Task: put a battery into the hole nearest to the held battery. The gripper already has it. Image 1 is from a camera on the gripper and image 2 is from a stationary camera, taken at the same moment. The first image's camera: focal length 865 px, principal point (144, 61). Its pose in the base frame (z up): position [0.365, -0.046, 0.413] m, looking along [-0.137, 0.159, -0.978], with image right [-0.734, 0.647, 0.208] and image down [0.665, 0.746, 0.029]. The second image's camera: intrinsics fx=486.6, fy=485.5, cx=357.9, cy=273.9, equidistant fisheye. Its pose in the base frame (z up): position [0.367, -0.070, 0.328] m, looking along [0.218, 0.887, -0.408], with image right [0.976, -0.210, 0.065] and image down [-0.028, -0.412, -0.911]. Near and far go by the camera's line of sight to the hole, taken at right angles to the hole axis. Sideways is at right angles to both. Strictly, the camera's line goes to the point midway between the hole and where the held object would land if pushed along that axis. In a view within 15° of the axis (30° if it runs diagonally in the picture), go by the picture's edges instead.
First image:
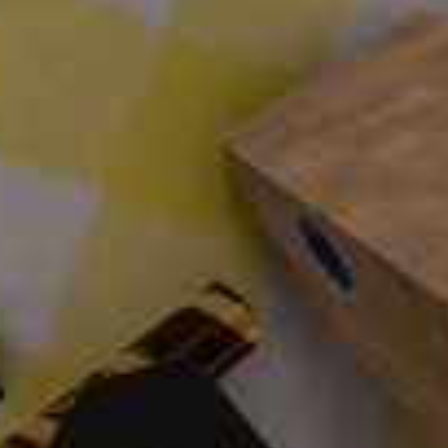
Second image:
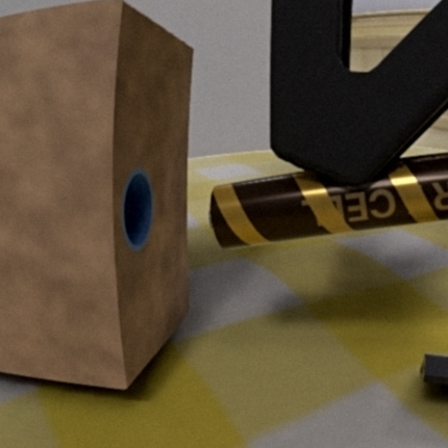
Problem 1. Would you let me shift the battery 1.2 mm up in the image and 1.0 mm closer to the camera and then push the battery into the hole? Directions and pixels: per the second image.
No. Tilt the battery's tail end 11° down in the image and 6° farther from the camera, pivoting on its leading end. Then make that move, and slide it straight in.
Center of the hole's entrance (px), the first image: (324, 252)
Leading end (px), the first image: (246, 306)
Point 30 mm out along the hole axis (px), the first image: (136, 383)
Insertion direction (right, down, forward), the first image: [0.84, -0.52, 0.16]
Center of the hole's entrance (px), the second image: (138, 209)
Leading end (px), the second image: (212, 219)
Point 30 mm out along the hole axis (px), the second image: (321, 215)
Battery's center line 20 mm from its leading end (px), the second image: (336, 200)
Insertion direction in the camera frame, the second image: [-1.00, -0.05, -0.06]
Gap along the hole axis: 12.6 mm
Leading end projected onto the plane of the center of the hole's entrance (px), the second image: (140, 217)
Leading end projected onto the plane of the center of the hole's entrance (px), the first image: (321, 253)
